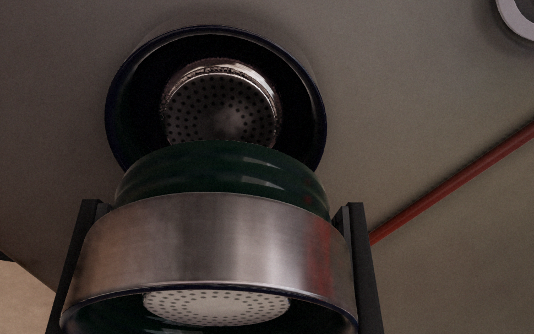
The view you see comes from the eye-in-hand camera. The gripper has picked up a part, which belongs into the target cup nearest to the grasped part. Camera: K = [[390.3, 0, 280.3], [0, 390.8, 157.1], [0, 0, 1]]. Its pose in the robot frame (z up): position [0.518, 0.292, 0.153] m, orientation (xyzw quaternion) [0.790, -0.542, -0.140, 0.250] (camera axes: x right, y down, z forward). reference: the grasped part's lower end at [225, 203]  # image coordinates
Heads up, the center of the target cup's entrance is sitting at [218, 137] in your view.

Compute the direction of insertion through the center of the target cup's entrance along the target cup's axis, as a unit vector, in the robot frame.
[0.00, 0.00, -1.00]

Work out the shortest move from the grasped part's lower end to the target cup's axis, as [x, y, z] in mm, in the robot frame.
[12.0, 7.3, 0.0]

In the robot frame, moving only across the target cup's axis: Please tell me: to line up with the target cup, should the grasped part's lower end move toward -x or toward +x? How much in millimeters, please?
12.0 mm +x

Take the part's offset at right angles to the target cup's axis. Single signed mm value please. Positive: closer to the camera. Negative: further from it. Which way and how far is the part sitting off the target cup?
-13.2

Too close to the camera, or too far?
Too far.

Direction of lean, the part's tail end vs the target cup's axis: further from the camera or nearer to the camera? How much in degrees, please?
19° further

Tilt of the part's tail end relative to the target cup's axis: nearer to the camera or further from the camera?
further

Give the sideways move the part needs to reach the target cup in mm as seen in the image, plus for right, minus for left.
-4.8 mm

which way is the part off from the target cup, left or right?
right

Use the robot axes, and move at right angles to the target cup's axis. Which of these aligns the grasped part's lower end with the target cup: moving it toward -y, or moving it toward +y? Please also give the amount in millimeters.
7.3 mm +y

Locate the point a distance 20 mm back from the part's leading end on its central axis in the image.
[220, 268]

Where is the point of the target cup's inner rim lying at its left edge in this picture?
[109, 122]

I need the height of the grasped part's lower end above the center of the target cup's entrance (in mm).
15.5

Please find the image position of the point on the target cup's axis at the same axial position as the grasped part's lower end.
[213, 165]

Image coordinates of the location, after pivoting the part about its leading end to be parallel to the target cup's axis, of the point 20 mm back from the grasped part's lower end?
[220, 254]

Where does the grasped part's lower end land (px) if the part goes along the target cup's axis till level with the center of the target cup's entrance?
[229, 173]

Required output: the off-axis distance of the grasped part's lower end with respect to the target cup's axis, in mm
14.1
